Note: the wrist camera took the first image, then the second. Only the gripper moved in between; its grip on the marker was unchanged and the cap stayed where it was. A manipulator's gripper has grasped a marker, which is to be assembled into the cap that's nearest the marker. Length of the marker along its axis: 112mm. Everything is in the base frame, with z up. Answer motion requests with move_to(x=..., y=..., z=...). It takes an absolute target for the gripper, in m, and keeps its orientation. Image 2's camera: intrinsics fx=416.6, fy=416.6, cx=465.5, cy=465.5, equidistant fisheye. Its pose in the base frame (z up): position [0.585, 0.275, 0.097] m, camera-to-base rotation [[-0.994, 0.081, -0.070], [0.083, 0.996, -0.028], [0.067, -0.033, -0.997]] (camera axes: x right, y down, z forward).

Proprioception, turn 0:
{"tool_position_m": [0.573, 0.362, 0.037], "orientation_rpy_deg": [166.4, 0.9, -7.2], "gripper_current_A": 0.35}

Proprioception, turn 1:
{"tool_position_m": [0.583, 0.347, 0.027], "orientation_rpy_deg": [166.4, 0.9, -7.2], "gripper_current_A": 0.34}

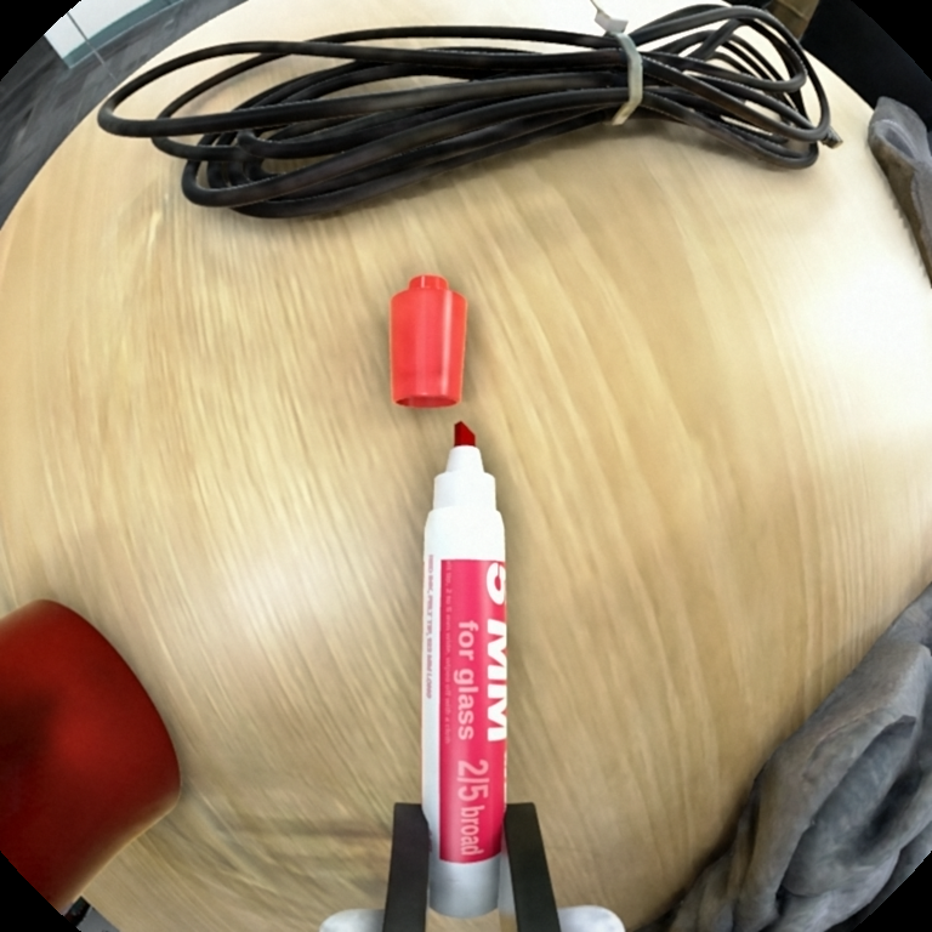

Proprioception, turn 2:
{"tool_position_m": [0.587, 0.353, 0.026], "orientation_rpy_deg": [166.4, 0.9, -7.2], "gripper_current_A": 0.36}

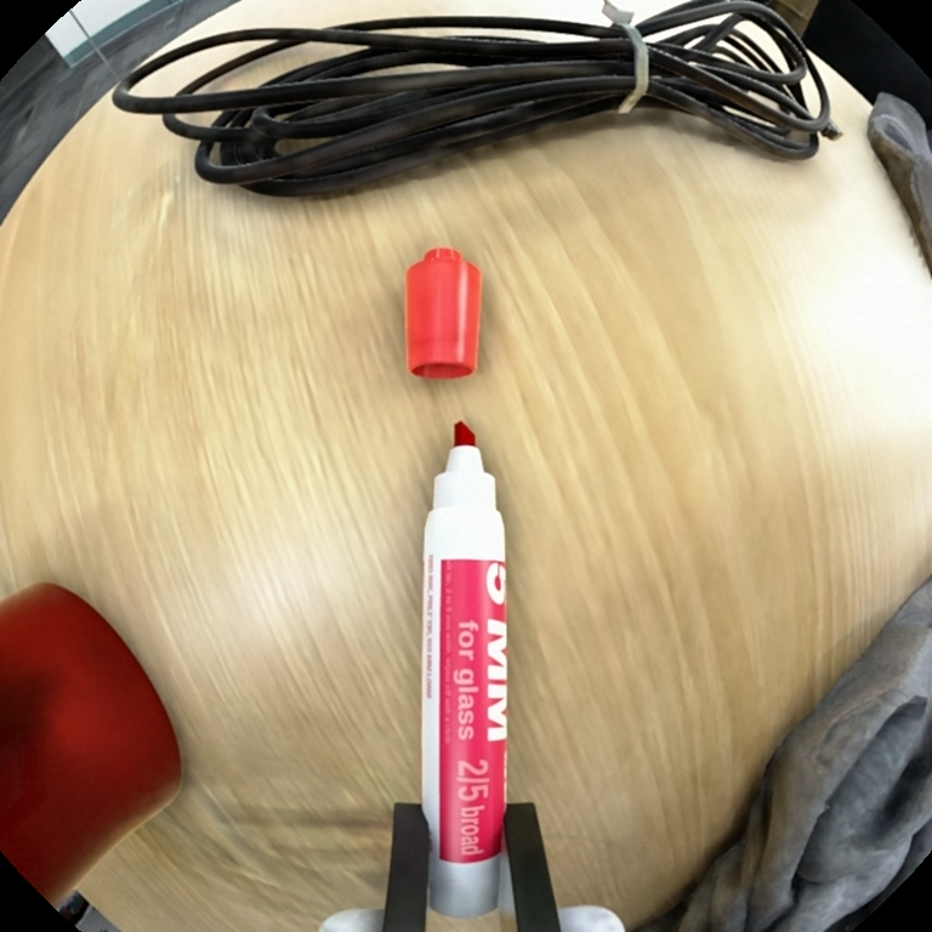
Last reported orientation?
[166.4, 0.9, -7.2]
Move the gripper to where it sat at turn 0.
move_to(x=0.573, y=0.362, z=0.037)
